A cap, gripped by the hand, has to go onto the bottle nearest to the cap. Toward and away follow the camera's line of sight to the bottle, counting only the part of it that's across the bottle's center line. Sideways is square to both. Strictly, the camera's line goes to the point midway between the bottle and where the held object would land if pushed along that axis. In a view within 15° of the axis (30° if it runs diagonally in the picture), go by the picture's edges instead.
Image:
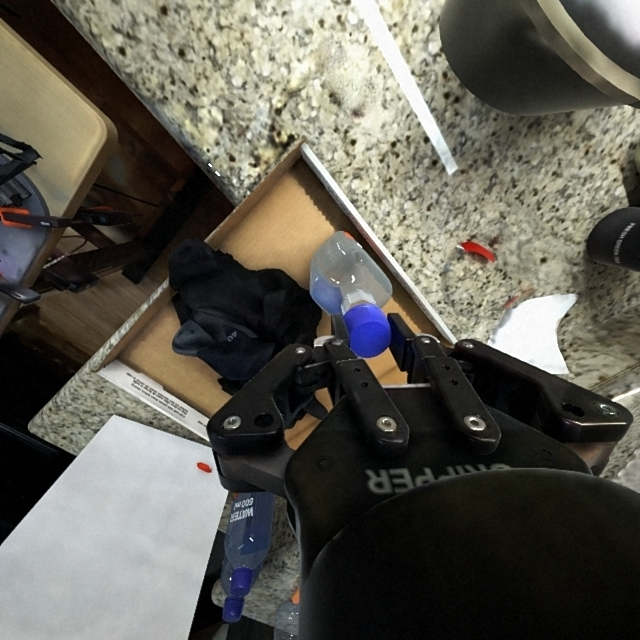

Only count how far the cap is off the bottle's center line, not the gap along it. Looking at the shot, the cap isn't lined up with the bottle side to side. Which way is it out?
Left
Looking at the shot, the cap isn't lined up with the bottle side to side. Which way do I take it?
Right
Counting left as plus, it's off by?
1.8 mm
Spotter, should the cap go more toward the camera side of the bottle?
Yes
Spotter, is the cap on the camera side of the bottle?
No
